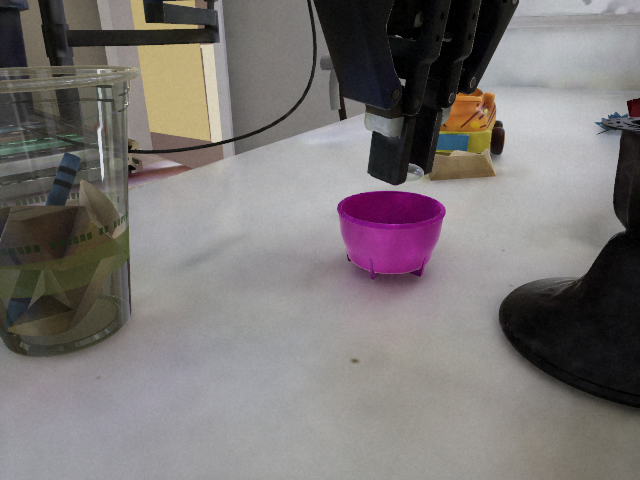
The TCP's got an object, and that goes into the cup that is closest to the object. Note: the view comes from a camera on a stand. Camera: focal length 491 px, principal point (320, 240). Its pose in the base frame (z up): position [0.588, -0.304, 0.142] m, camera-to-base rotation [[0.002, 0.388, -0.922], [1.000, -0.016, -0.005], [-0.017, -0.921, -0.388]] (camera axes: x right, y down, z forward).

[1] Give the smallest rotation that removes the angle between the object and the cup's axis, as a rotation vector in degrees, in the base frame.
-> [0, 0, 0]

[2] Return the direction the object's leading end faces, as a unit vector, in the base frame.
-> [-0.01, 0.00, -1.00]

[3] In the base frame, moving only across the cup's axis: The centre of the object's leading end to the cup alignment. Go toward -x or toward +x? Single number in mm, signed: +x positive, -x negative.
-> +8

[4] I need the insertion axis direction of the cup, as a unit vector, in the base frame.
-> [0.00, 0.00, -1.00]

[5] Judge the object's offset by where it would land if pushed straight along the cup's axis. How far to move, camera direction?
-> 9 mm toward the camera.

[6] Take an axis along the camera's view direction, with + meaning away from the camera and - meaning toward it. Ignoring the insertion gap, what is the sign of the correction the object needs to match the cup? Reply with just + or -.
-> -
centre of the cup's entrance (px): (390, 206)
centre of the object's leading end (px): (404, 177)
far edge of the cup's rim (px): (391, 191)
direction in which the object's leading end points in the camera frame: [0.01, 0.92, 0.39]
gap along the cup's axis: 14 mm
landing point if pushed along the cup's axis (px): (403, 201)
